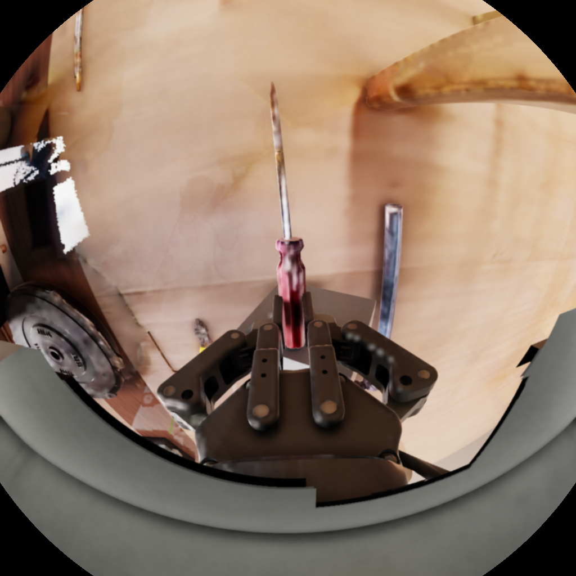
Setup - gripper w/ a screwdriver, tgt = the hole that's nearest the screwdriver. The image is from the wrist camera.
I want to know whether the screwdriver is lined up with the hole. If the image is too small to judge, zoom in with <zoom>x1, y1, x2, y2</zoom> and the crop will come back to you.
<zoom>240, 280, 360, 400</zoom>
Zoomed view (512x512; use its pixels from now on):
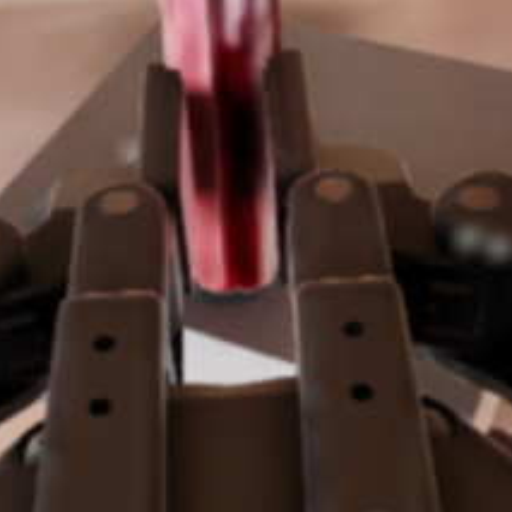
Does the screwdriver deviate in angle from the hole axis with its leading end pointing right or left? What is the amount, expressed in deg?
left, 1°
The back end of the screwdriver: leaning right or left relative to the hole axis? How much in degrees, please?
right, 1°
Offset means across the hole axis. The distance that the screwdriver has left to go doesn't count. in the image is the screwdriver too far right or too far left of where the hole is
too far right
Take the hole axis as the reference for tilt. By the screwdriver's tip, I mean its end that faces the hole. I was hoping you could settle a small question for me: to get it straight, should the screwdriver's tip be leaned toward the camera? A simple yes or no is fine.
No
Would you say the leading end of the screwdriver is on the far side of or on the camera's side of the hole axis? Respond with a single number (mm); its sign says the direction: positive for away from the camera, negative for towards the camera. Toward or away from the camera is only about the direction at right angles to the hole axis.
-5.4
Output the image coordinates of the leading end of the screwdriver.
(234, 271)
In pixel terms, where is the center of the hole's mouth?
(224, 262)
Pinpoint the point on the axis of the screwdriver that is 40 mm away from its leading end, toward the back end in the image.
(222, 81)
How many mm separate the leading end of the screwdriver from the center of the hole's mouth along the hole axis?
3.0 mm
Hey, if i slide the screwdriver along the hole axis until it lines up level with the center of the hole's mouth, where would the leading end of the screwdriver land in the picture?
(235, 281)
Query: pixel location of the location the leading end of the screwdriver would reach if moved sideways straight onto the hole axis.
(224, 251)
